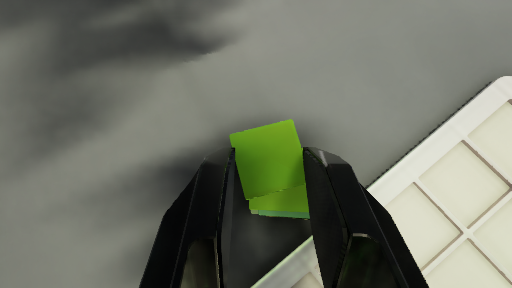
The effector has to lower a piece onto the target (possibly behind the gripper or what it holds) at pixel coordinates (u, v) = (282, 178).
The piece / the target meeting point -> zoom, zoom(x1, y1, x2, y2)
zoom(180, 60, 360, 240)
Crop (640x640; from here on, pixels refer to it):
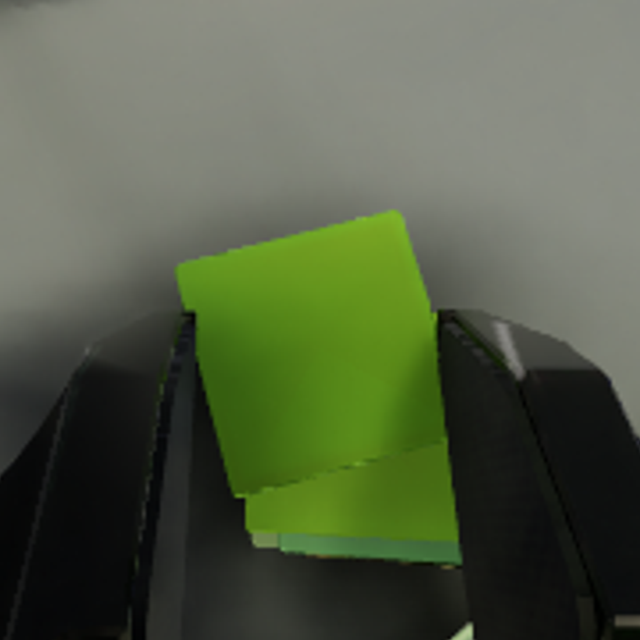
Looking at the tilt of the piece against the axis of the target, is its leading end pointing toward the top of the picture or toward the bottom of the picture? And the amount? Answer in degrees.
Hard to tell from this view: probably between 16 deg up and 15 deg down. I'd look again from closer, or from another side.
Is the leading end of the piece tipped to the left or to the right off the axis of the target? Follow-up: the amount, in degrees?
Hard to tell from this view: probably between 20 deg left and 11 deg right. I'd look again from closer, or from another side.
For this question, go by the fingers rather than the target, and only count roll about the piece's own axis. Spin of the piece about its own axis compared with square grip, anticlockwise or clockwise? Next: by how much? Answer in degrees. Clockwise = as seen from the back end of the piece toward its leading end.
anticlockwise, 17 deg
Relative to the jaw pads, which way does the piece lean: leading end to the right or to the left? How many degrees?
Hard to tell from this view: somewhere between 20 deg left and 10 deg right. A closer look or another angle would help.
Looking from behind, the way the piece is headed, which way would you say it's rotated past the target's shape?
Counterclockwise.
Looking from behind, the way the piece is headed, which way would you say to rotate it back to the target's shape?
Clockwise.
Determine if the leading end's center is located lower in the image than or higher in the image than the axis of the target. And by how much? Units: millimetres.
higher, 7 mm
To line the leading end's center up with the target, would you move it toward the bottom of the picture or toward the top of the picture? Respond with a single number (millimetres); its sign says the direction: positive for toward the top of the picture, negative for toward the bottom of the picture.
-7
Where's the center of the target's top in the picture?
[362, 421]
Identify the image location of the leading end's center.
[317, 353]
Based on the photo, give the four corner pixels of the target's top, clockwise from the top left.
[254, 306], [478, 312], [479, 544], [243, 533]
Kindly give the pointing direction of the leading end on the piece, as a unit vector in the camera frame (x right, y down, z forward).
[-0.03, 0.23, 0.97]
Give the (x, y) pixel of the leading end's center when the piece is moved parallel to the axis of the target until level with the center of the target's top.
[319, 363]
